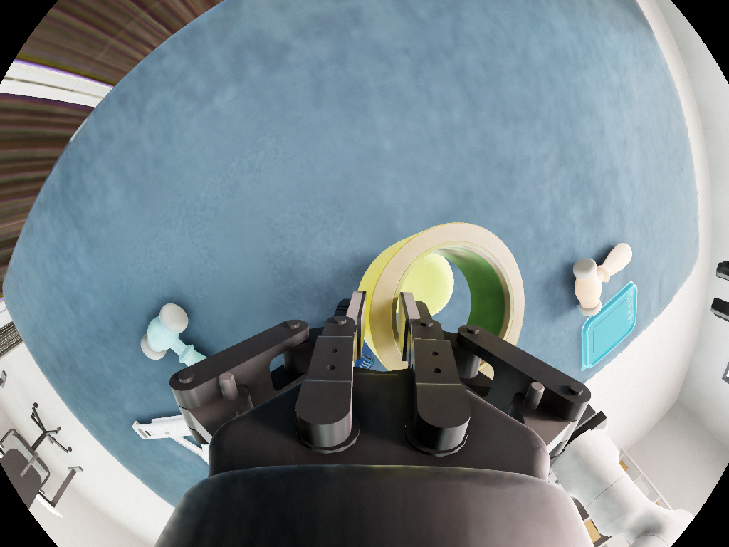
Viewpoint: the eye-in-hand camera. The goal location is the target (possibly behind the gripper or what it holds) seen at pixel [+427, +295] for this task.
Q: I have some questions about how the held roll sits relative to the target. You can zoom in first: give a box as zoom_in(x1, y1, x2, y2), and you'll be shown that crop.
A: zoom_in(320, 170, 560, 410)
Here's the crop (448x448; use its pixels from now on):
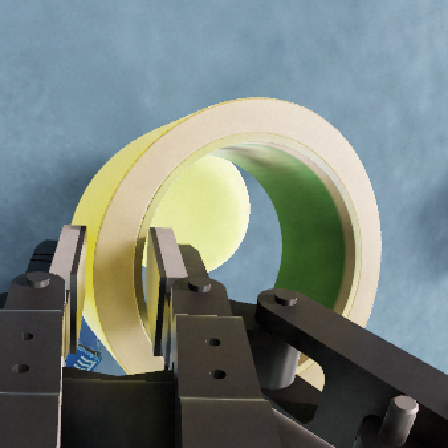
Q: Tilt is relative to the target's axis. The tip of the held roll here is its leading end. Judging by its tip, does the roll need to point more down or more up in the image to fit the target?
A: up
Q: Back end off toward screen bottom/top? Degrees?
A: Toward screen top, 18°
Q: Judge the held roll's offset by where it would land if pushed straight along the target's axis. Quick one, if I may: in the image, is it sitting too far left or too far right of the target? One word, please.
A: left
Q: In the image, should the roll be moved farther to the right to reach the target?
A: Yes
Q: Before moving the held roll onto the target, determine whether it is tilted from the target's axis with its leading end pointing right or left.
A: Left
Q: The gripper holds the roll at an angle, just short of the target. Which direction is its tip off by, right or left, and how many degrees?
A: Left, 6 degrees
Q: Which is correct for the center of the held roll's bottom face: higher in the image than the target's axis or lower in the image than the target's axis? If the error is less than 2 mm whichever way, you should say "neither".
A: neither
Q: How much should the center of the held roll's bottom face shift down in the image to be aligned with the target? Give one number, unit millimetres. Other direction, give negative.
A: 0.3
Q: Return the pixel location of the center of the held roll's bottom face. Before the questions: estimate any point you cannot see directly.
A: x=199, y=250
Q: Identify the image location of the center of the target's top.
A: x=200, y=234
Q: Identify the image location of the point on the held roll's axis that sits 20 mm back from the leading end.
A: x=221, y=255
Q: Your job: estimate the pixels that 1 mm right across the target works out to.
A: 2.2
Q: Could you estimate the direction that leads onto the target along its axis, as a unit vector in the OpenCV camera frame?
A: [-0.08, -0.30, 0.95]
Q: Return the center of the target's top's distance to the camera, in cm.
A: 22.5 cm
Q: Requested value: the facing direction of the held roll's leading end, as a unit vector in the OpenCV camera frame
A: [-0.17, 0.01, 0.98]
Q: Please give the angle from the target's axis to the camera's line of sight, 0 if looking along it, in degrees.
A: 28
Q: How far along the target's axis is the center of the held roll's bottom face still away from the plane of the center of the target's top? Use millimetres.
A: 17.1 mm
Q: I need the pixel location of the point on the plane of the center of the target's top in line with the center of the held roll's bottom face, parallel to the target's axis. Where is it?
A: x=188, y=234
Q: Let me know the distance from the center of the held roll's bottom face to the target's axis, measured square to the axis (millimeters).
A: 5.3
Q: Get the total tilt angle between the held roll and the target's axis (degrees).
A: 19
